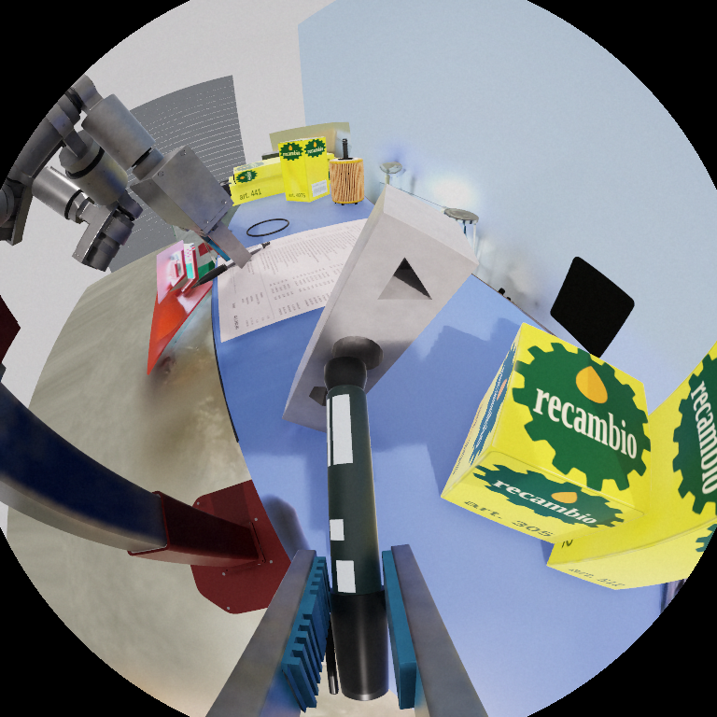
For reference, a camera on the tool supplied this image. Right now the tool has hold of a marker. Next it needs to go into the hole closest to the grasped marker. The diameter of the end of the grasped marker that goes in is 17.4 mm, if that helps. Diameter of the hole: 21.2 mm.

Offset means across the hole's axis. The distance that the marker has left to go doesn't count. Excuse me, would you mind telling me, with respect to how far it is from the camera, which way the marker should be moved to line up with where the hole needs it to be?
Nearer the camera

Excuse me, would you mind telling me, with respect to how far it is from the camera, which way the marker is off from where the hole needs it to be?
Too far from the camera

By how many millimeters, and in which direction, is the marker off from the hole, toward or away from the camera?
6.1 mm away from the camera

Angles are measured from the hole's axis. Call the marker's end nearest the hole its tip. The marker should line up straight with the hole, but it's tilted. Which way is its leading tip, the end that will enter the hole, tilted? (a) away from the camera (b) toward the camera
b

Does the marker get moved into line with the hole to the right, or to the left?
right

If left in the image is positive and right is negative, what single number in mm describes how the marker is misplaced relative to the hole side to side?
+4.4 mm

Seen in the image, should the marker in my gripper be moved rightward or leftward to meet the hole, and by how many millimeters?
Rightward, 4.4 mm

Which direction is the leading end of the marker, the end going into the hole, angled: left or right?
left

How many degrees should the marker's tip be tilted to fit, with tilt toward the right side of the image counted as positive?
11°
